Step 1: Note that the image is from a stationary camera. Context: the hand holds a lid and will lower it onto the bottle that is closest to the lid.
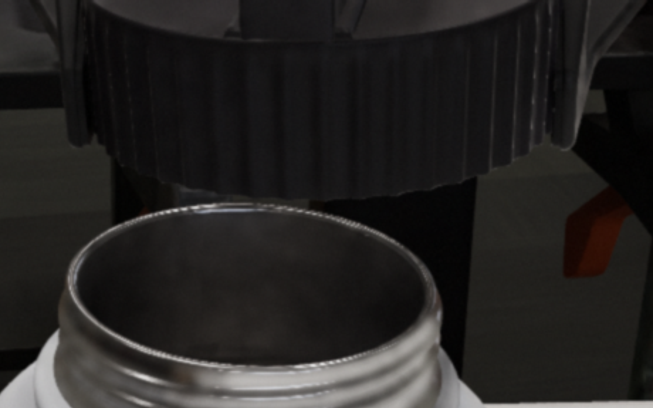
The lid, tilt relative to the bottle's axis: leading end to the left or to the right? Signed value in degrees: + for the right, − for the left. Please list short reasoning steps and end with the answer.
Leading end at [324, 117]
10 mm back along its center line: [322, 52]
If it were straight, that would be at [327, 53]
The difference has a component of 5.4 px to the left
At about 6.86 px/mm, that's 5.4 / 6.86 = 0.8 mm
Its upper end leans asin(0.8 / 10) = 5° that way, so its leading end points to the right
Answer: 5
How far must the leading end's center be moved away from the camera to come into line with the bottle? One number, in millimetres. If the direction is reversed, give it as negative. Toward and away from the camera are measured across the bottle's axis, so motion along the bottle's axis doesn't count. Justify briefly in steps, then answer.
Leading end at [324, 117], bottle at [252, 278]
Gap along the axis ≈ 26.7 mm
Pushed straight on, it lands at [314, 279]
Its miss has a component of 2.3 px further from the camera
Scale that way ≈ 2.91 px/mm
Offset = 2.3 / 2.91 = 0.8 mm
Answer: -0.8
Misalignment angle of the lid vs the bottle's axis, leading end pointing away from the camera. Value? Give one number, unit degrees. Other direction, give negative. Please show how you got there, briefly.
If it were straight, the lid would be seen about 68° from end-on
It's seen about 71° from end-on
Its upper end leans 71 - 68 = 3° further from the camera, so its leading end points nearer to the camera
Answer: -3
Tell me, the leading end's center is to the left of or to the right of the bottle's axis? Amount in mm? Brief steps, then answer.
Leading end at [324, 117], bottle at [252, 278]
Gap along the axis ≈ 26.7 mm
Pushed straight on, it lands at [314, 279]
Its miss has a component of 62.9 px to the right
Scale that way ≈ 6.48 px/mm
Offset = 62.9 / 6.48 = 9.7 mm
Answer: Right, 9.7 mm
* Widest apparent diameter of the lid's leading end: 462 px
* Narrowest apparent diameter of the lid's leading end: 152 px
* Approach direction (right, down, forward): [-0.05, 0.88, 0.47]
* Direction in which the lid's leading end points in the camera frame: [0.03, 0.90, 0.43]
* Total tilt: 5°
